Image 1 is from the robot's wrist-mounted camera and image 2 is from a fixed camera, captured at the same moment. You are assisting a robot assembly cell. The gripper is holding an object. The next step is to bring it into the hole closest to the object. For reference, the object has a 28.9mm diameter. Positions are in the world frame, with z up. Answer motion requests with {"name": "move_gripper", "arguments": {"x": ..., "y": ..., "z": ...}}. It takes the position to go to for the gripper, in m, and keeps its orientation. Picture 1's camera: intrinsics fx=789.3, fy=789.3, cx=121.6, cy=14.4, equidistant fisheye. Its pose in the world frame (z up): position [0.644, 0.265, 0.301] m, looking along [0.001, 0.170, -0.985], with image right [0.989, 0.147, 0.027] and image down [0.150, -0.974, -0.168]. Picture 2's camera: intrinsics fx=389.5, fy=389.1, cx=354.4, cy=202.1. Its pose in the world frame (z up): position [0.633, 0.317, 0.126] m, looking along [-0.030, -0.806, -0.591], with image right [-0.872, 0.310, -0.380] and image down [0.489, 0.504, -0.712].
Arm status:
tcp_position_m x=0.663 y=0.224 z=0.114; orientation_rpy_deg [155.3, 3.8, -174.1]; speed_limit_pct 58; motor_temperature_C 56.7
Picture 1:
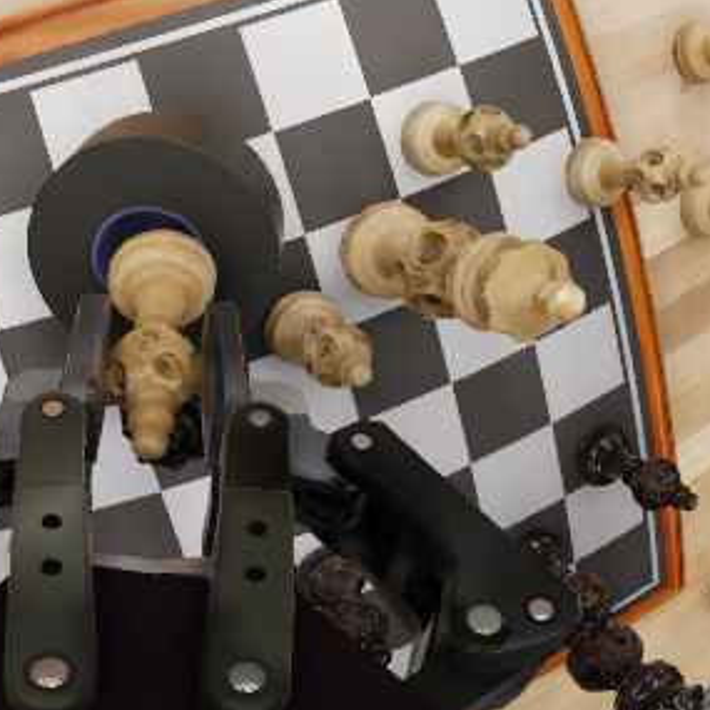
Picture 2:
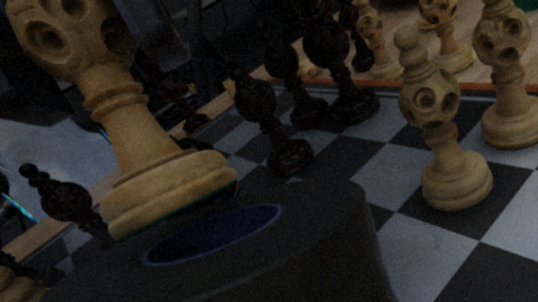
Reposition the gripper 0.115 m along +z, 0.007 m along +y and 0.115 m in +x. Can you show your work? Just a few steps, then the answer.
Now at x=0.663 y=0.224 z=0.114
Move by x=0.115 y=0.007 z=0.115
x: 0.663 + 0.115 = 0.778
y: 0.224 + 0.007 = 0.231
z: 0.114 + 0.115 = 0.229
So: {"name": "move_gripper", "arguments": {"x": 0.778, "y": 0.231, "z": 0.229}}
